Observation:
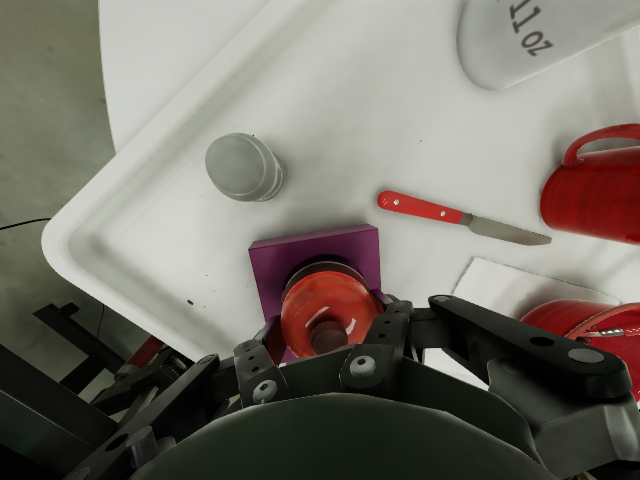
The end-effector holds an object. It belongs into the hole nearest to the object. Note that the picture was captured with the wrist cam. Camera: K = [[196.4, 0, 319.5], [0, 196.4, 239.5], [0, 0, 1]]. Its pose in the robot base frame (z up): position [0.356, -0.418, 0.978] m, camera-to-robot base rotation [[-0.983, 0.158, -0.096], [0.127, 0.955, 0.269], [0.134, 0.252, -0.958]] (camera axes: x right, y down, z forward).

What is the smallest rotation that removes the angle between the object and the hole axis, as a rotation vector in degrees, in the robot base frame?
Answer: [-9, -6, 0]
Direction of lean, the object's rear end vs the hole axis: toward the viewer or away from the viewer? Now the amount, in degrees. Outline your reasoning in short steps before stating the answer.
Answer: Leading end at (326, 305)
30 mm back along its center line: (328, 326)
If it were straight, that would be at (334, 331)
The difference has a component of 6.2 px toward the viewer
At about 1.28 px/mm, that's 6.2 / 1.28 = 4.8 mm
Its rear end leans asin(4.8 / 30) = 9° that way, so its leading end points away from the viewer
So: 9° toward
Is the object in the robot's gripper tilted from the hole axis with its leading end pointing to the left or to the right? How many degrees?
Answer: 5° right
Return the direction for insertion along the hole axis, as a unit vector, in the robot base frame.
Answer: [0.00, 0.00, -1.00]
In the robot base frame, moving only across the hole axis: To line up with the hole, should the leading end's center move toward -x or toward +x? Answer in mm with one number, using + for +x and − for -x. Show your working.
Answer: Move to the right ≈ 1.0 mm, along [-0.99, -0.14, 0.00]
Move away from the viewer ≈ 0.1 mm, along [-0.14, 0.99, 0.00]
x: 1.0 × -0.99 + 0.1 × -0.14 = -1.0 mm
So: -1.0
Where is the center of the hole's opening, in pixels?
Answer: (325, 294)
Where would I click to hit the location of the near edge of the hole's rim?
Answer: (313, 256)
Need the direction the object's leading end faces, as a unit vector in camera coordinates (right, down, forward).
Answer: [-0.01, -0.12, 0.99]
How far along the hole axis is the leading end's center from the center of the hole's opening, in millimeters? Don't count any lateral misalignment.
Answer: 15.9 mm
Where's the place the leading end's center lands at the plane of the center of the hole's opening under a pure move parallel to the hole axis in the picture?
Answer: (323, 294)
